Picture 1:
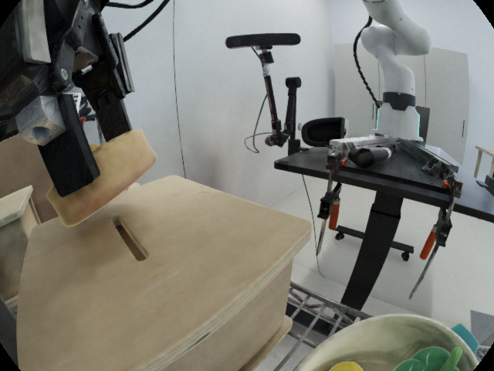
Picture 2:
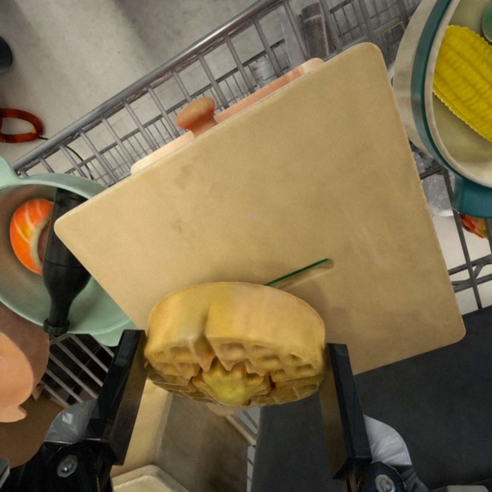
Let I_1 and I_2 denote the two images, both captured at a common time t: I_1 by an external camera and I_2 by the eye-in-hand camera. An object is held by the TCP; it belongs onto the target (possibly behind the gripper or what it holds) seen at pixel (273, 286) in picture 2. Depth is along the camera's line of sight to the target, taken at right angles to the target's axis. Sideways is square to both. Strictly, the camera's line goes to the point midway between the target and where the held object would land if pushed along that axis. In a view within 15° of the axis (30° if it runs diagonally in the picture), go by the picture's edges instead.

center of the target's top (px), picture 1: [126, 232]
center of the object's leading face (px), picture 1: [110, 190]
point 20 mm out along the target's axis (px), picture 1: [115, 200]
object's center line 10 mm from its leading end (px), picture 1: [102, 176]
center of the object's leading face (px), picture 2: [236, 327]
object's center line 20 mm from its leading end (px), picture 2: [232, 374]
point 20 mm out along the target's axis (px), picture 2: [275, 313]
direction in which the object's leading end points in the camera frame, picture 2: [0.05, -0.74, 0.66]
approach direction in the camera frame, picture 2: [0.03, -0.46, 0.89]
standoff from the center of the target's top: 21 mm
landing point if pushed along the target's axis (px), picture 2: [238, 298]
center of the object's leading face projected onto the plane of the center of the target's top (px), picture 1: [119, 220]
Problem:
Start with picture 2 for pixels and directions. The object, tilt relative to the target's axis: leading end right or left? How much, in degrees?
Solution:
2° right
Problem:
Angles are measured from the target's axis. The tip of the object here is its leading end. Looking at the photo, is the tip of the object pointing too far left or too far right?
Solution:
It's pointing too far right.
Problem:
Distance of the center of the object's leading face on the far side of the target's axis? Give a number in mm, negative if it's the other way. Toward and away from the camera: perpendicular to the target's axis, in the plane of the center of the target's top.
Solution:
7
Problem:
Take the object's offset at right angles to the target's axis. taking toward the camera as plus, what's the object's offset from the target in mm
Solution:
-7 mm
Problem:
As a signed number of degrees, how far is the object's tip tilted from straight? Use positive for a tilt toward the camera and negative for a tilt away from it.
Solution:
+21°
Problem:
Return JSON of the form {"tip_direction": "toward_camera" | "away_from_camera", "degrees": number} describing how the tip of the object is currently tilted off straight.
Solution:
{"tip_direction": "toward_camera", "degrees": 21}
